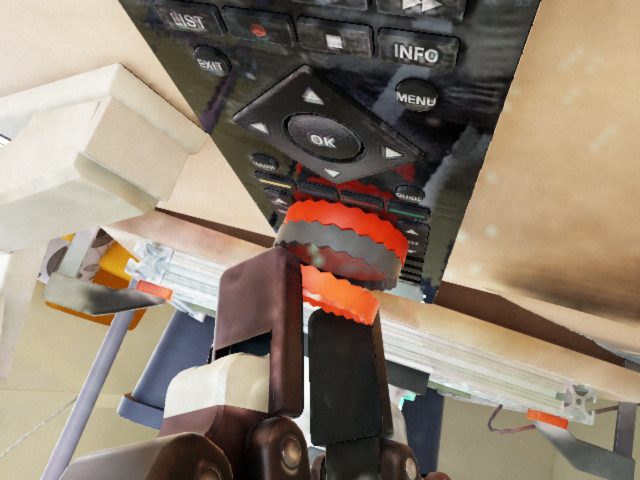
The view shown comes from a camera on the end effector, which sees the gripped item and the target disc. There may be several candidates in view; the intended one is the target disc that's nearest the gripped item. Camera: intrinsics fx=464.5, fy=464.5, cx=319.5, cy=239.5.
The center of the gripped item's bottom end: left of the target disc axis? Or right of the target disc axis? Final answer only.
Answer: Left
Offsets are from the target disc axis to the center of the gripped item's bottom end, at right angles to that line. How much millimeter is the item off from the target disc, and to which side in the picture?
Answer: 2 mm to the left
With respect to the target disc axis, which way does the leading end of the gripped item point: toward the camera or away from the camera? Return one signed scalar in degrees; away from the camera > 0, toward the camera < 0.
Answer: -4
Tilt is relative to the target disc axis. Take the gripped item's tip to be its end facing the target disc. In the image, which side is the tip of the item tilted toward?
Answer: Right
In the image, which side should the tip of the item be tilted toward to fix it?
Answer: Left
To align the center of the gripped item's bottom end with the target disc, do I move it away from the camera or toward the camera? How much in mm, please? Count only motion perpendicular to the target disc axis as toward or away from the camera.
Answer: Toward, 5 mm
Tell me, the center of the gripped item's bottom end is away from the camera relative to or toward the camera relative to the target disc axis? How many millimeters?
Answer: Away, 5 mm
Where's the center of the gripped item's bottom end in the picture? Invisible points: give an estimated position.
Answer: [321, 279]
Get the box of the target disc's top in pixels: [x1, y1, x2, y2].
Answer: [271, 242, 395, 292]
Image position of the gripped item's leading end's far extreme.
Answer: [320, 286]
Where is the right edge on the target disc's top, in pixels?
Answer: [395, 289]
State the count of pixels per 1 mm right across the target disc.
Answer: 3.9
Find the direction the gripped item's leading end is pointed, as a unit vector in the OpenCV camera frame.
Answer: [0.37, -0.91, 0.21]
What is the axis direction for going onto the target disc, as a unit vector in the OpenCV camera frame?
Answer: [0.30, -0.91, 0.28]
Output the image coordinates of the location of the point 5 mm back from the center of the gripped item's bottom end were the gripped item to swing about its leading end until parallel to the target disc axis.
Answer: [315, 296]
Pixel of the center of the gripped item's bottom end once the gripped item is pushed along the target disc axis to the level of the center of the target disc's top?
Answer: [324, 270]
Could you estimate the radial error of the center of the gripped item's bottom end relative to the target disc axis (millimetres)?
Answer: 5 mm
